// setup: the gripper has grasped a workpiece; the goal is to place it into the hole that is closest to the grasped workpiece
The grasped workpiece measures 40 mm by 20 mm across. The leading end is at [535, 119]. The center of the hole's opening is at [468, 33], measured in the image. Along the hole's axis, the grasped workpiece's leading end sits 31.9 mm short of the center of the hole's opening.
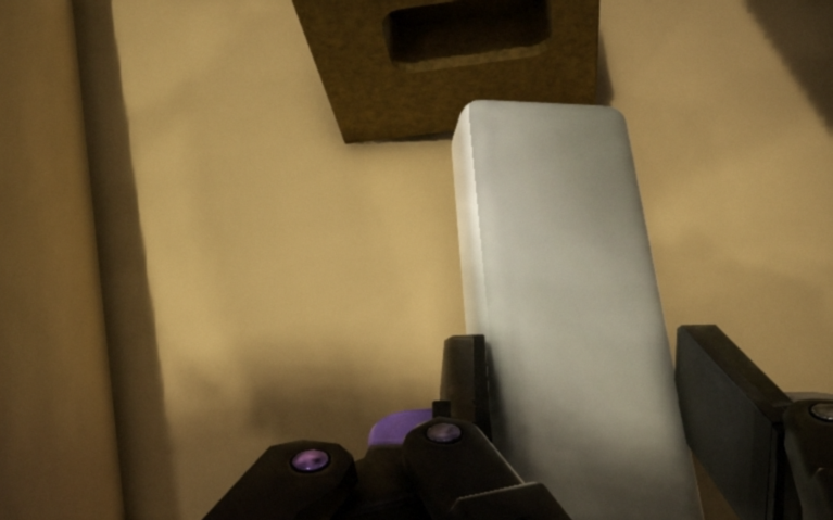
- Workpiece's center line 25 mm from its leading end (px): [547, 209]
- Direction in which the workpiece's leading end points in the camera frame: [-0.05, -0.89, 0.45]
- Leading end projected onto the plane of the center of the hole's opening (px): [522, 23]
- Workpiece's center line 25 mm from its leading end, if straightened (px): [547, 206]
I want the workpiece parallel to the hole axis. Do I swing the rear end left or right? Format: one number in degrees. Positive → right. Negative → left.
0
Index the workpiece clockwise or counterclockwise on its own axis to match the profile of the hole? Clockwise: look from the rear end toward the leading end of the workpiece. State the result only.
Counterclockwise
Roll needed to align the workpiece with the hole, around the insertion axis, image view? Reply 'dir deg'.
ccw 17
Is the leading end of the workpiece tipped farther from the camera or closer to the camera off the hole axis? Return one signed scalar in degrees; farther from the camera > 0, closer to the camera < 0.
-4
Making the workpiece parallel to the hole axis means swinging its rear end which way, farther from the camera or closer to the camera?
Closer
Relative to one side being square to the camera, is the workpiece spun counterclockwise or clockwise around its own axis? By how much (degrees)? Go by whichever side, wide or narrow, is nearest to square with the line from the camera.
20 degrees clockwise
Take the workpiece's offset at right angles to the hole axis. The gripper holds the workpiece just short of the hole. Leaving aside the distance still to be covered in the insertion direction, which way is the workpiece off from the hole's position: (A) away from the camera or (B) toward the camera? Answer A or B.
B
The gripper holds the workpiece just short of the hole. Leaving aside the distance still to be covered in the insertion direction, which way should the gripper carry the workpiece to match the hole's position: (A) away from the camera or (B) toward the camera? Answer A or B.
A
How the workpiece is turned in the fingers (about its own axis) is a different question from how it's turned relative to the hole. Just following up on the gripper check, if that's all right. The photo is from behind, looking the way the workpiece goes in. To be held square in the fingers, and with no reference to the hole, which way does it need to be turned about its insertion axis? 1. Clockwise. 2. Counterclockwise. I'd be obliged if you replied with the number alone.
2
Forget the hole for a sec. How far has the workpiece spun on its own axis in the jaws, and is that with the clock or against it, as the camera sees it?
10 degrees with the clock
